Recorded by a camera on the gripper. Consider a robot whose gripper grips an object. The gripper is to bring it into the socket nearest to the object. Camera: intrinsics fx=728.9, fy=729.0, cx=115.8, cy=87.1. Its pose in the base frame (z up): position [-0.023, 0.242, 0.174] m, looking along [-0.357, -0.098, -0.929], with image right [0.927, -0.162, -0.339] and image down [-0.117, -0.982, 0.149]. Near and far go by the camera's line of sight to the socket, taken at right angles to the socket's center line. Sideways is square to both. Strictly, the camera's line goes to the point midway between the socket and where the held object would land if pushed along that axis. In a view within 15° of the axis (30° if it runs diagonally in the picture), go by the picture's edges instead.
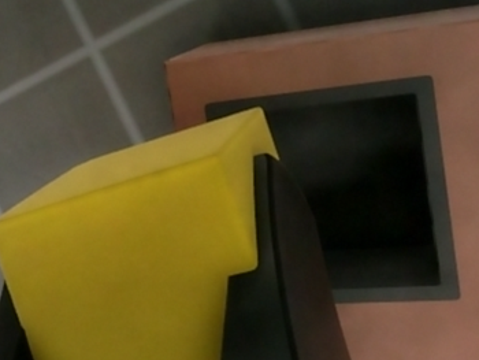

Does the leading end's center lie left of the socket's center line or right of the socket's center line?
left
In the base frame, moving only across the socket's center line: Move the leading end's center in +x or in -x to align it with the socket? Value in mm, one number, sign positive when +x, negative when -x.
+19.9
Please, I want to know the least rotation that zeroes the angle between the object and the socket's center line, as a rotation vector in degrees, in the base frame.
[0, 0, 0]
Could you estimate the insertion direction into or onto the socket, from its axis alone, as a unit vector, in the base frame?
[0.00, 0.00, -1.00]
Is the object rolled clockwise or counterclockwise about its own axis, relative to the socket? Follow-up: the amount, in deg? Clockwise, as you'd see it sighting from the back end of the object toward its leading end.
counterclockwise, 10.7°
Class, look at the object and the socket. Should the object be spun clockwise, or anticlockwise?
clockwise
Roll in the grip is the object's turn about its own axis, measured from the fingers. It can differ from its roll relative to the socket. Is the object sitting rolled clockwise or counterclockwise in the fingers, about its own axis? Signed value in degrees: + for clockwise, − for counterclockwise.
+0.4
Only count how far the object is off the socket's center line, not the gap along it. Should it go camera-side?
Yes.
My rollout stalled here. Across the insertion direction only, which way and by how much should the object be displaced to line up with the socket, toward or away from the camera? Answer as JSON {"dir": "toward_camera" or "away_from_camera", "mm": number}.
{"dir": "toward_camera", "mm": 9.7}
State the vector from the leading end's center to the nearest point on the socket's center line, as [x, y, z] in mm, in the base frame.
[19.9, -1.0, 0.0]
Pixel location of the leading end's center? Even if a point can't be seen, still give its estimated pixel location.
[199, 230]
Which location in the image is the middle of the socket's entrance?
[326, 198]
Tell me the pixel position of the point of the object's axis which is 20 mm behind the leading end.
[165, 274]
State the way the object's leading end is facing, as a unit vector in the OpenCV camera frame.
[0.35, -0.15, 0.93]
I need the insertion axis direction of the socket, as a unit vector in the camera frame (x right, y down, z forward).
[0.34, -0.15, 0.93]
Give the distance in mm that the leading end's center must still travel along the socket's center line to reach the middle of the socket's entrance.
17.8 mm
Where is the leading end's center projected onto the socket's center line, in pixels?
[318, 230]
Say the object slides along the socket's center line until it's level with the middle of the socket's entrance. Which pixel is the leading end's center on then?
[220, 199]
